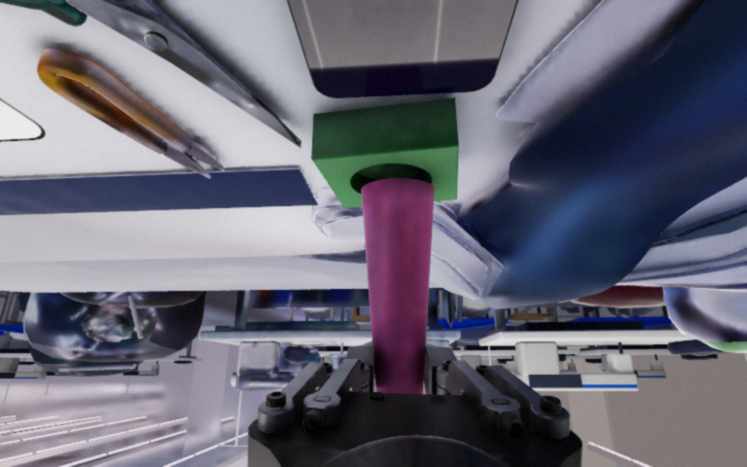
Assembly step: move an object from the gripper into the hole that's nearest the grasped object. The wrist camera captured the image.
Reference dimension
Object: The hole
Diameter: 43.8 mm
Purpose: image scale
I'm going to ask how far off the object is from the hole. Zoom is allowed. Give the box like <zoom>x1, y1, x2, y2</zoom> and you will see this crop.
<zoom>190, 120, 520, 450</zoom>
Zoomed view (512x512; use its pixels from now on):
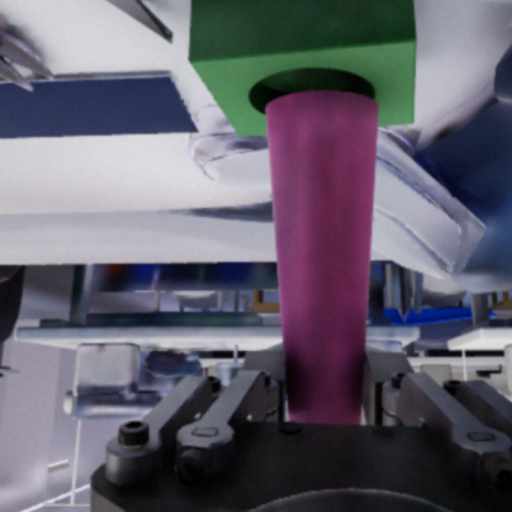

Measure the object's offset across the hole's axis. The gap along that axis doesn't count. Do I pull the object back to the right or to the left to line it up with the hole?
left

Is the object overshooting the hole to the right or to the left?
right

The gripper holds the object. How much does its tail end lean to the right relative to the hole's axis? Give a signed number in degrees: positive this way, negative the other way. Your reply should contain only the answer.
-1

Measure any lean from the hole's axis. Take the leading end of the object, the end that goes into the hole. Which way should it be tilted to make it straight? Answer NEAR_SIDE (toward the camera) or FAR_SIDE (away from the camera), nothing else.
FAR_SIDE

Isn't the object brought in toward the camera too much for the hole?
No

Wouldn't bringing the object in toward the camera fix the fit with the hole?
Yes
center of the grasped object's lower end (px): (321, 109)
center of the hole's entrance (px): (311, 97)
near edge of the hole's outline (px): (310, 67)
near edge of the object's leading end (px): (321, 89)
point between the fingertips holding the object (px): (321, 349)
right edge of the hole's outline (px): (375, 96)
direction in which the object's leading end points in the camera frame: [0.01, -0.98, 0.22]
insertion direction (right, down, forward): [0.00, -0.95, 0.32]
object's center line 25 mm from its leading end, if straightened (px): (323, 177)
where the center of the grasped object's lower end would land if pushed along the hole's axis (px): (321, 102)
